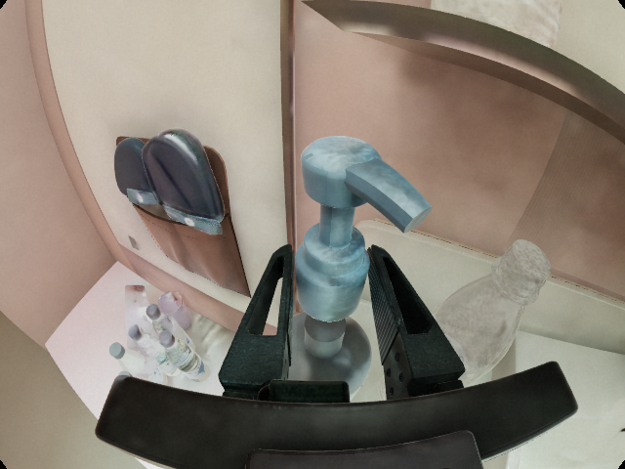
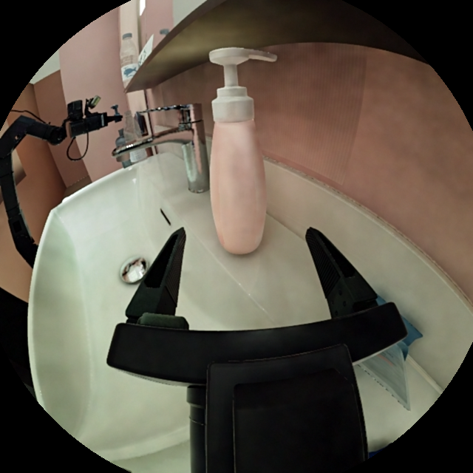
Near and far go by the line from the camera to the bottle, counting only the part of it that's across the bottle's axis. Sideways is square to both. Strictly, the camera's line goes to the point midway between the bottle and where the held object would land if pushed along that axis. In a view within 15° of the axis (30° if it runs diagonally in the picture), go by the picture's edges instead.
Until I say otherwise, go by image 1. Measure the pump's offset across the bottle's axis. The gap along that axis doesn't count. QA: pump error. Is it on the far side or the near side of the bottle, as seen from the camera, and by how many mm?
Near side, 1.8 mm
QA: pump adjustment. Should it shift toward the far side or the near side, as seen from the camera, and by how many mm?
Far side, 1.8 mm
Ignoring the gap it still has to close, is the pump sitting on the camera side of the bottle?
Yes
